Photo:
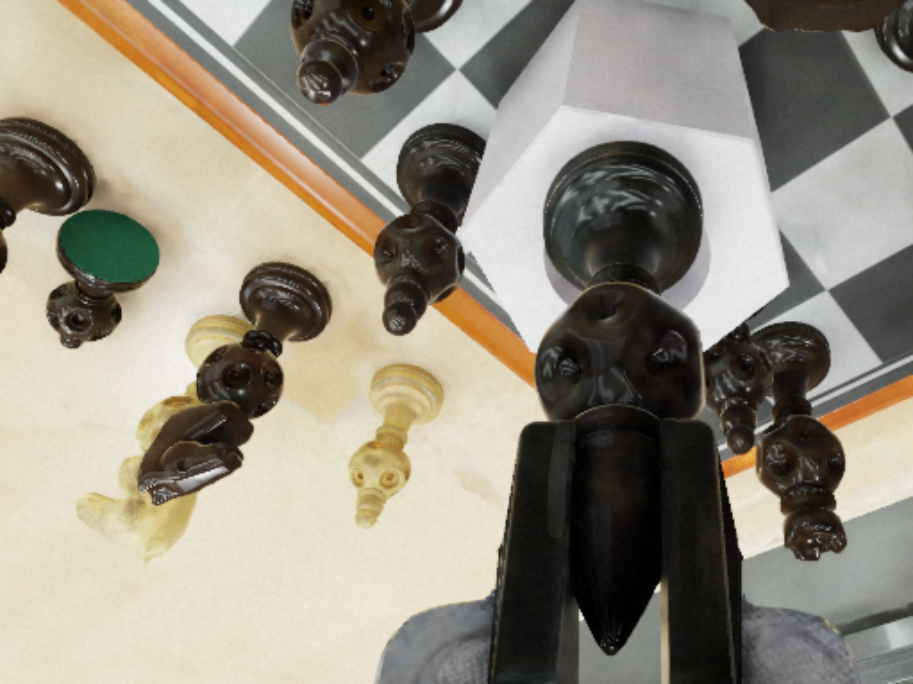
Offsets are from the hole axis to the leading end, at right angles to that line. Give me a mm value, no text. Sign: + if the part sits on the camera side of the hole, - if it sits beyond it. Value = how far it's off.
13
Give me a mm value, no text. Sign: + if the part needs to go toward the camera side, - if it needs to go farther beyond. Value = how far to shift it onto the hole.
-13
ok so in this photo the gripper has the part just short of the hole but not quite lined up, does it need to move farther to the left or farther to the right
farther to the right
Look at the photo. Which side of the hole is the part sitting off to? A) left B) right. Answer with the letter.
A
